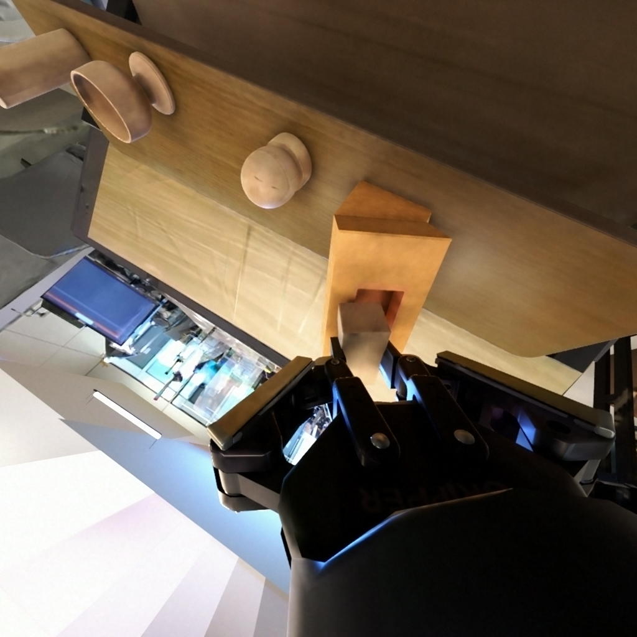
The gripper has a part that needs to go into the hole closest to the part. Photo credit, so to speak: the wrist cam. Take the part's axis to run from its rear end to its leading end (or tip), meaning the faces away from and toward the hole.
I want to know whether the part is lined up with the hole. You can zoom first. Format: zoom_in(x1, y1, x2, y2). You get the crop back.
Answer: zoom_in(290, 260, 450, 420)
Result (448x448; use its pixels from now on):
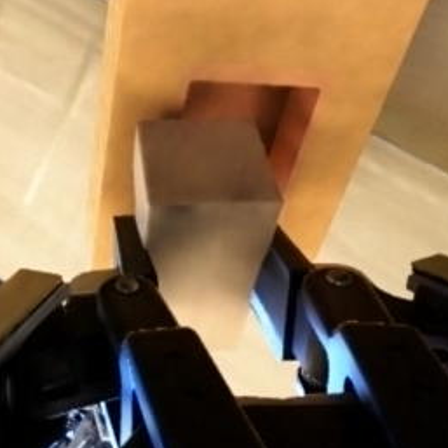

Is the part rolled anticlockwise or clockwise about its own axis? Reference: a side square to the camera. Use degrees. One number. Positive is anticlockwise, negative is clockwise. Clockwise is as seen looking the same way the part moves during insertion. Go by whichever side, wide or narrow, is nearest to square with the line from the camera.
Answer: -14.0

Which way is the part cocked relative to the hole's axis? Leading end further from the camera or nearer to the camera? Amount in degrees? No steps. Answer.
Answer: 5.6° nearer

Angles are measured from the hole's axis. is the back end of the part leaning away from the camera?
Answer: yes

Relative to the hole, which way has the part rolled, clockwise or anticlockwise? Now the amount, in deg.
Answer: 4.9° anticlockwise
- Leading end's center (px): (181, 203)
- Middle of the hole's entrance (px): (227, 184)
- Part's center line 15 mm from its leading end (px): (190, 244)
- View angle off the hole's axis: 41.4°
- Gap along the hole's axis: 5.3 mm
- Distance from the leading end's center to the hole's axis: 13.8 mm
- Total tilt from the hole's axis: 5.6°
